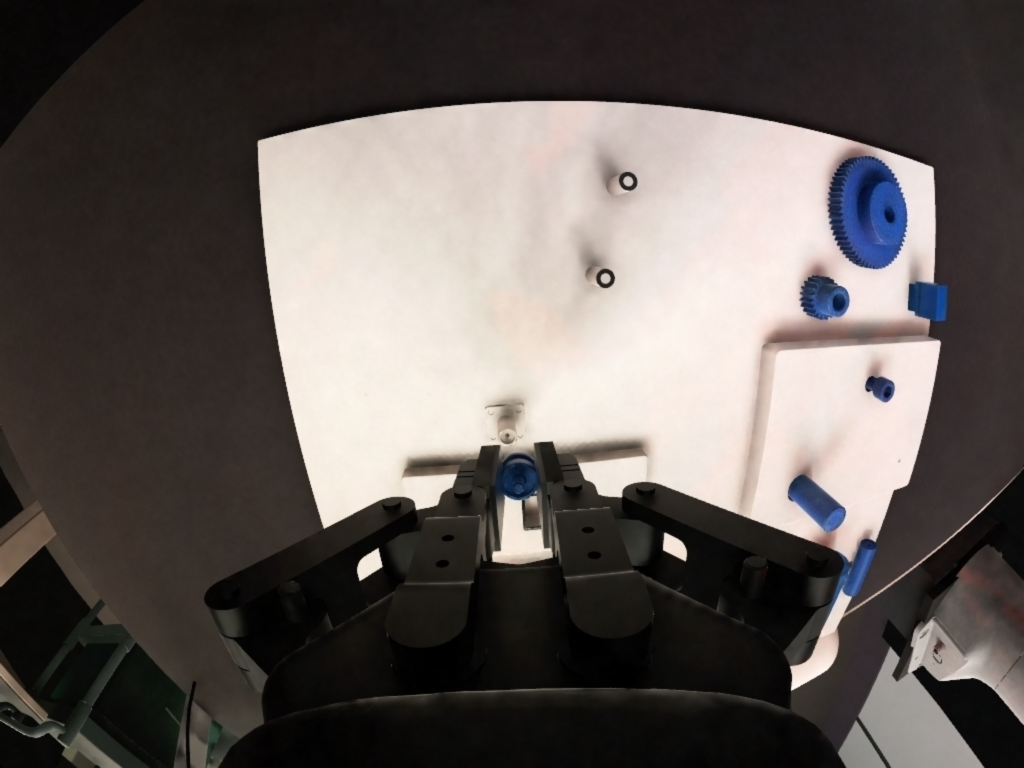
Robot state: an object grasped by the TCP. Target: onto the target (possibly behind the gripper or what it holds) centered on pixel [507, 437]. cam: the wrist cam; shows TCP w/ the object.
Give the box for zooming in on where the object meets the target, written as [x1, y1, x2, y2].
[440, 380, 590, 530]
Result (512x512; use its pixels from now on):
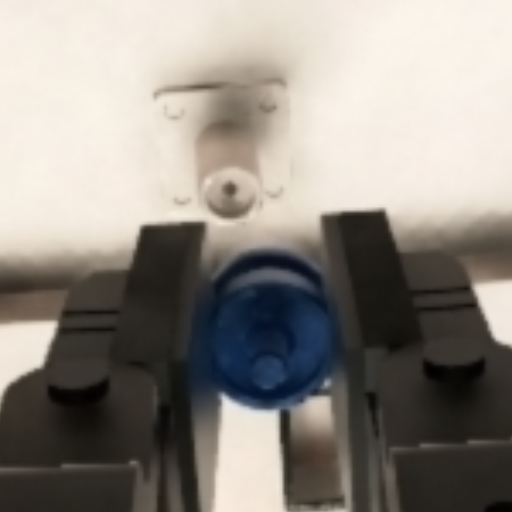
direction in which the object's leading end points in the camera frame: [0.01, -0.08, 1.00]
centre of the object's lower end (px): (270, 306)
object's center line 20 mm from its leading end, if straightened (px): (286, 404)
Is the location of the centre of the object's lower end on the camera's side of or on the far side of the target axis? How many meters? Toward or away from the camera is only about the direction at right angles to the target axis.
far side, 0.003 m
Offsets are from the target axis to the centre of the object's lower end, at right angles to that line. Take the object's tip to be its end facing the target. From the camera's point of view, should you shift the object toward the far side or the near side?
The near side
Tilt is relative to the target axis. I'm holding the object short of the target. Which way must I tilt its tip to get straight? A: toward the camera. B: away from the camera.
A
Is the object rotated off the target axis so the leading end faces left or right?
right
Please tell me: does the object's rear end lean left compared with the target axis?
yes
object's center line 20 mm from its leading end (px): (270, 362)
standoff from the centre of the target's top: 0.024 m
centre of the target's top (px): (230, 196)
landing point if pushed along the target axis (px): (255, 211)
